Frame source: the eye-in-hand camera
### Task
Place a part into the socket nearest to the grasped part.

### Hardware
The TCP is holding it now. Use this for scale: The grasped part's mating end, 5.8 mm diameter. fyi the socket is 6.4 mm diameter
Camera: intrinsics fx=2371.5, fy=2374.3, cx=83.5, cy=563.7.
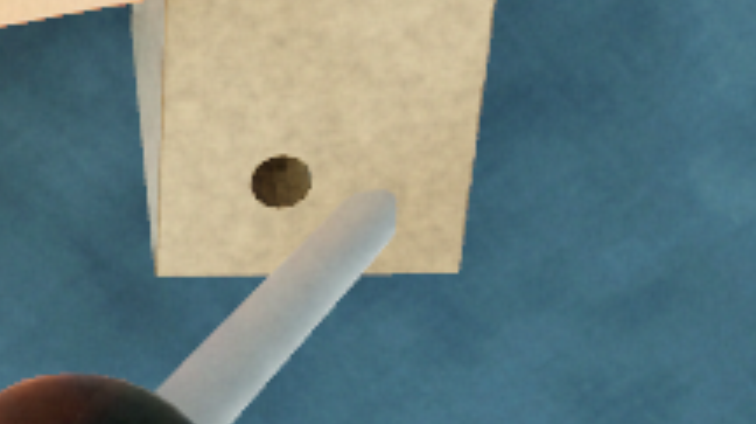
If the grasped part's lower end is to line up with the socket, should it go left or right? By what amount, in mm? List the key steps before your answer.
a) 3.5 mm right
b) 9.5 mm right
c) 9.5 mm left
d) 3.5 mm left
Leading end at [383, 202], socket at [281, 182]
Gap along the axis ≈ 13.3 mm
Pushed straight in, it lands at [367, 131]
Its miss has a component of 94.5 px right
Scale that way ≈ 9.9 px/mm
Offset = 94.5 / 9.9 = 9.5 mm
Answer: c
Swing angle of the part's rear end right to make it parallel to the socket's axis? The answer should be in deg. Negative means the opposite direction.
17
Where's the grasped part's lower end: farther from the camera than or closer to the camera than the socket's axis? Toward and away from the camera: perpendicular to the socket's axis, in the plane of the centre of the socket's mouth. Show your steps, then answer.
Leading end at [383, 202], socket at [281, 182]
Gap along the axis ≈ 13.3 mm
Pushed straight in, it lands at [367, 131]
Its miss has a component of 30.6 px closer to the camera
Scale that way ≈ 8.41 px/mm
Offset = 30.6 / 8.41 = 3.6 mm
Answer: Closer
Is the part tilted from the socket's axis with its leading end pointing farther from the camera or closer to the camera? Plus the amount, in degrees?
Farther, 22°
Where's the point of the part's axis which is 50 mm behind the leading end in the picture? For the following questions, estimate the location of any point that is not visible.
[236, 361]
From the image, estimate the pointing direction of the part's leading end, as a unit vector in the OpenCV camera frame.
[0.34, -0.38, 0.86]
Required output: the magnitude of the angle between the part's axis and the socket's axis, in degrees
27°
